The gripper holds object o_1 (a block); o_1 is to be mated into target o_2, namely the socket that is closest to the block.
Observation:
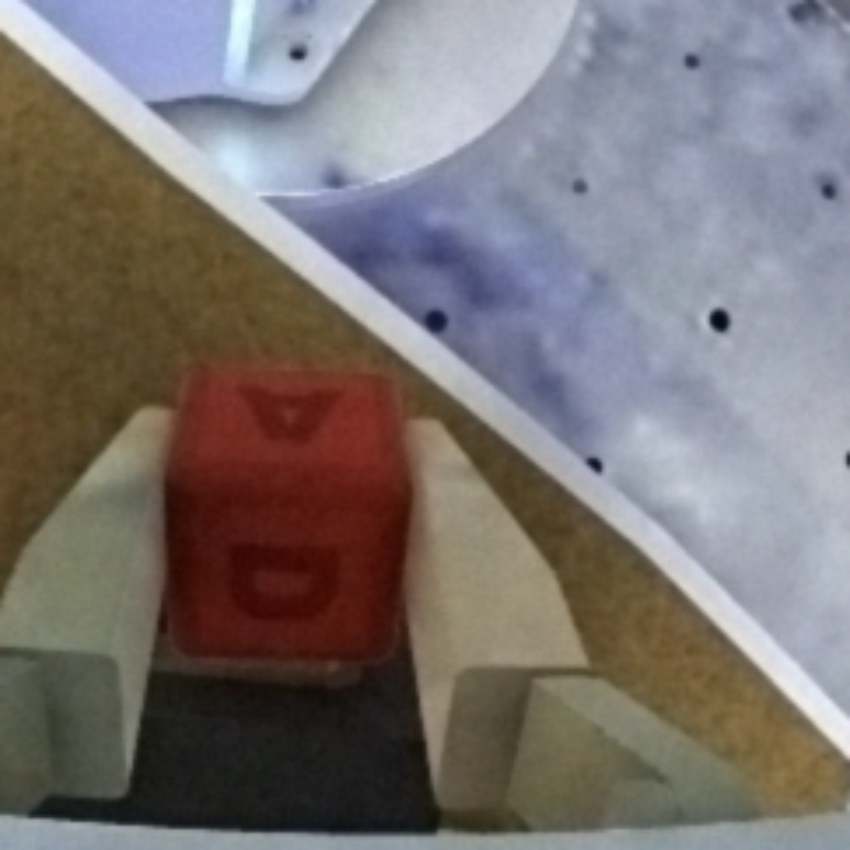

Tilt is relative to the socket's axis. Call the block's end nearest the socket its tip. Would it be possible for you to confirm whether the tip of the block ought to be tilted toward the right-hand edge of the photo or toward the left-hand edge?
It ought to be tilted toward the left-hand edge.
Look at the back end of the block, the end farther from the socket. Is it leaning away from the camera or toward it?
Toward it
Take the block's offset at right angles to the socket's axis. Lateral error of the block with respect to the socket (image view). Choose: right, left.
Right
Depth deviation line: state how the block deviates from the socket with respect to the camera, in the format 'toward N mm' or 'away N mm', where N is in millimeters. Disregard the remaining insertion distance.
toward 11.9 mm
